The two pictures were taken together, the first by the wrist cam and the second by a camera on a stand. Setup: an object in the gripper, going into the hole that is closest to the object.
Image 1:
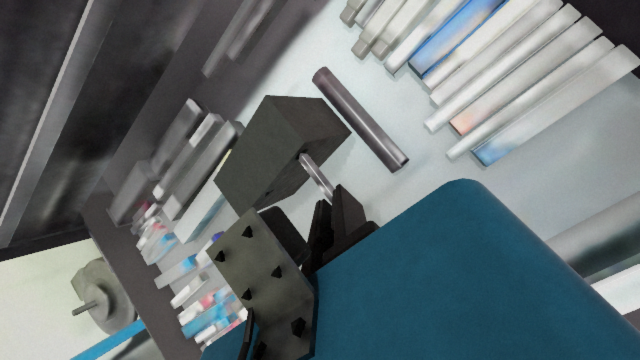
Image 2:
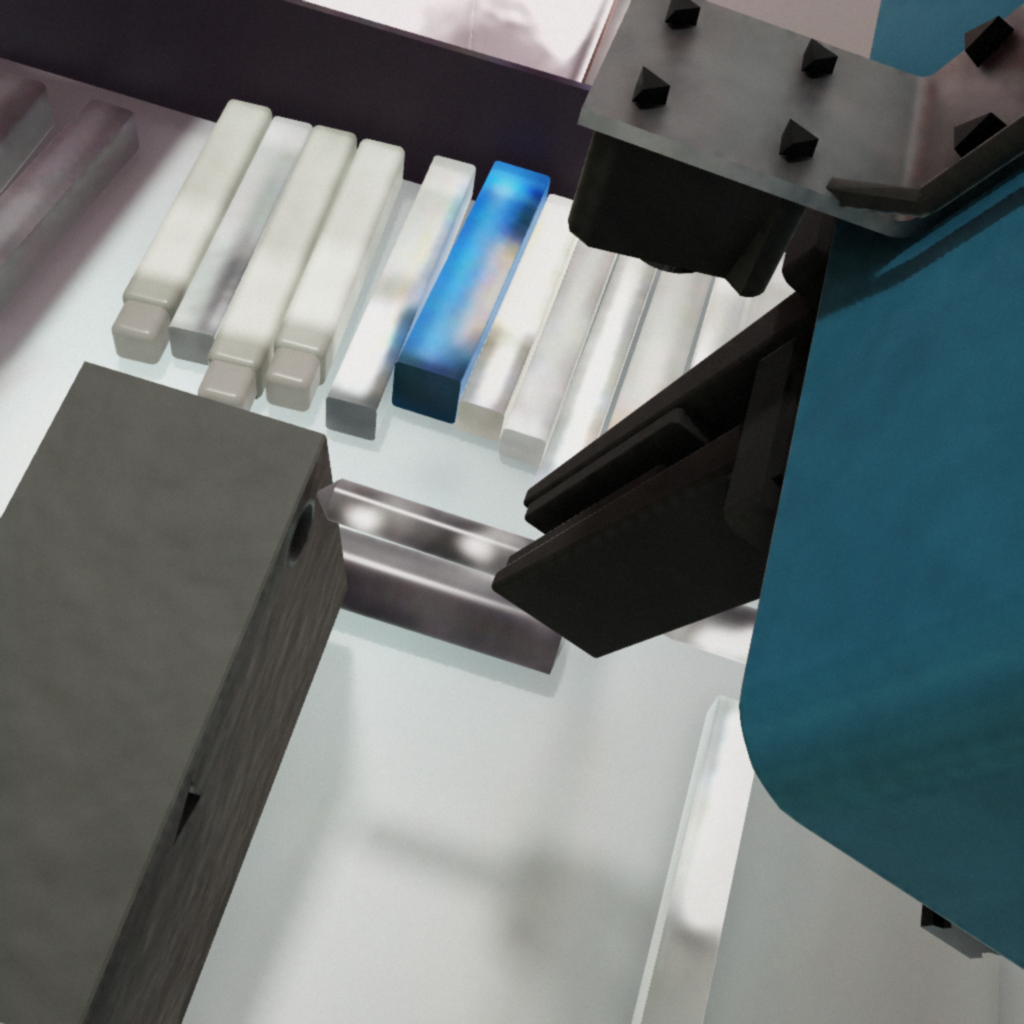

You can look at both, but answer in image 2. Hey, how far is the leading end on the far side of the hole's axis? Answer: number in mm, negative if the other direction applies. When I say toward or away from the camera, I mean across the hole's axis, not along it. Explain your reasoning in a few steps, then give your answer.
Image 2: leading end at (317,493), hole at (301,533)
Image 1: leading end at (300,153), hole at (301,154)
Let g be the gap along the axis, d the offset away from image 2's camera, and s the offset downward in image 2
s ≈ -7.8 mm
In image 2 it looks 0.6 mm out along the axis: 0.98 g + 0.21 d = 0.6
In image 1 it looks -0.1 mm across the axis (right is positive): 0.81 d - 0.59 s = -0.1
Solving: g = 1.9 mm, d = -5.8 mm
Final answer: -5.8
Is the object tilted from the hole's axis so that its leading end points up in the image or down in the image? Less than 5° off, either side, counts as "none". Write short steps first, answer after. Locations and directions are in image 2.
Leading end at (317,493)
50 mm back along its center line: (583,580)
If it were straight, that would be at (584,575)
The difference has a component of 5.8 px down in the image
At about 5.65 px/mm, that's 5.8 / 5.65 = 1.0 mm
Its rear end leans asin(1.0 / 50) = 1° that way, so its leading end points up in the image
Final answer: none
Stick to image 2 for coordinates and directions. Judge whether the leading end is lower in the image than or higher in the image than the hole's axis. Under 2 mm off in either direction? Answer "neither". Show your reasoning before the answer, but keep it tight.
Leading end at (317,493), hole at (301,533)
Gap along the axis ≈ 1.9 mm
Pushed straight in, it lands at (307,490)
Its miss has a component of 43.1 px up in the image
Scale that way ≈ 5.51 px/mm
Offset = 43.1 / 5.51 = 7.8 mm
Final answer: higher
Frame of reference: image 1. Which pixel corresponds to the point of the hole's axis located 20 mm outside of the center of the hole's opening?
(317,174)
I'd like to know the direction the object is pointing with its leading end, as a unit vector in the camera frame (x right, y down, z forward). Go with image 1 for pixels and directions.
[-0.60, -0.78, 0.16]
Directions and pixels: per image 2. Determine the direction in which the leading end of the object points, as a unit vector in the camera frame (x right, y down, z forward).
[-0.95, -0.31, 0.06]
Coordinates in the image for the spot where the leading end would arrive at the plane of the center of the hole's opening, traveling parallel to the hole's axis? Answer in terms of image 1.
(298,151)
